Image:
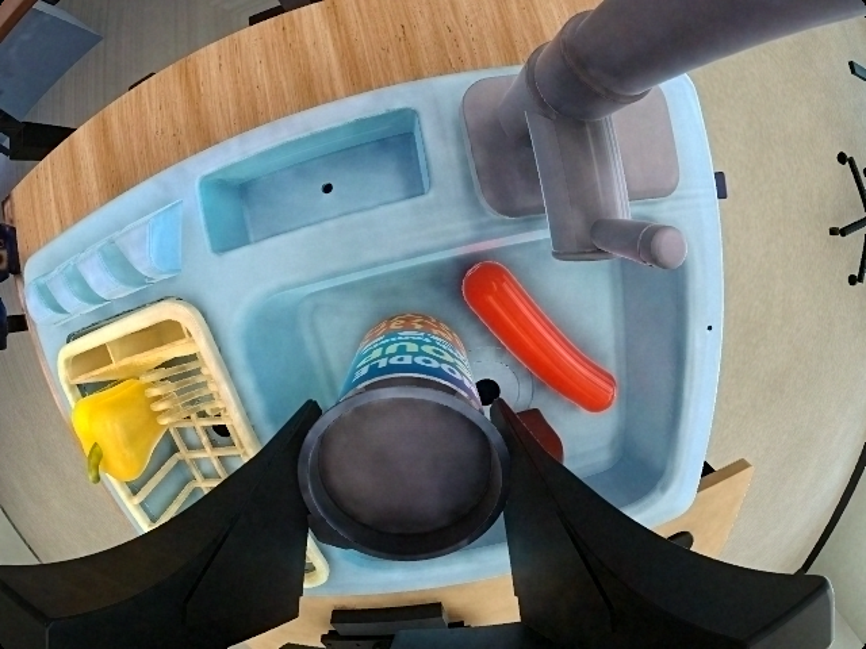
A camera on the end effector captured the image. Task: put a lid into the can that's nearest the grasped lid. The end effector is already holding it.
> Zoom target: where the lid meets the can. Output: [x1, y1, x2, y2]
[230, 250, 550, 570]
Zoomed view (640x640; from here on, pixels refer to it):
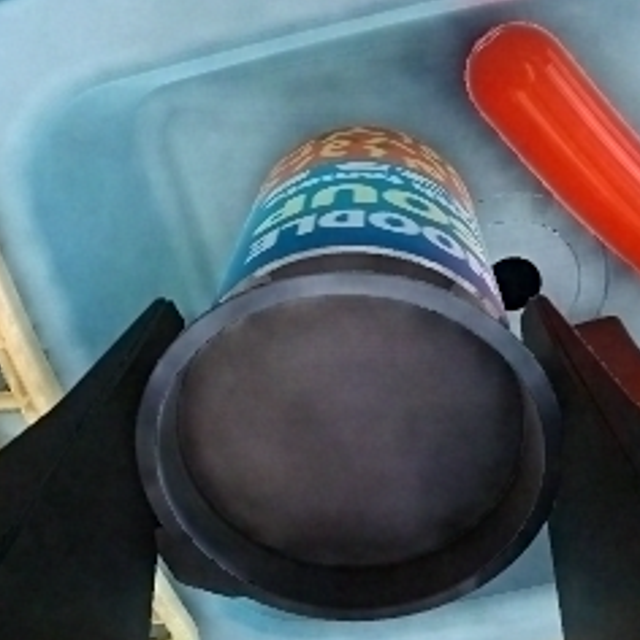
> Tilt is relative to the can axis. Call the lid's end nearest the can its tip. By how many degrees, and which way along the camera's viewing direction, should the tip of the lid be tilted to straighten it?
6° toward the camera
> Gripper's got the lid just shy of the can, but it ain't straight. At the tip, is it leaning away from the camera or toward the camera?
Away
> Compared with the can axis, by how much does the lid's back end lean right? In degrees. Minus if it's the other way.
0
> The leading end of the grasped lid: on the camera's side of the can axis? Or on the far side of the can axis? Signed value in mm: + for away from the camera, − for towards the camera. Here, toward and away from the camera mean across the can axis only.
-3.3
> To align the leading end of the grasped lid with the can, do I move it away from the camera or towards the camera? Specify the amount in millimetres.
away, 3.3 mm
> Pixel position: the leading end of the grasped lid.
[350, 435]
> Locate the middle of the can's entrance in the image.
[356, 396]
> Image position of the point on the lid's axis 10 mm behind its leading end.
[349, 468]
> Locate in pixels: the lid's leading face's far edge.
[346, 564]
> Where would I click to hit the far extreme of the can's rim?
[351, 510]
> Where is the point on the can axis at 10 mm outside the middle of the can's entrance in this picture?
[355, 428]
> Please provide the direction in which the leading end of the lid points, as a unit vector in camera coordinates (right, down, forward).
[-0.04, -0.18, 0.98]
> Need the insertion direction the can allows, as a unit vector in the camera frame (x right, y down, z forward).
[-0.04, -0.28, 0.96]
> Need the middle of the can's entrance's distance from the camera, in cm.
14.0 cm
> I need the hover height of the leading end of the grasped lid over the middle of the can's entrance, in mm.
16.1 mm
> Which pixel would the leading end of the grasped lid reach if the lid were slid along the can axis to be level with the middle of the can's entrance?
[353, 381]
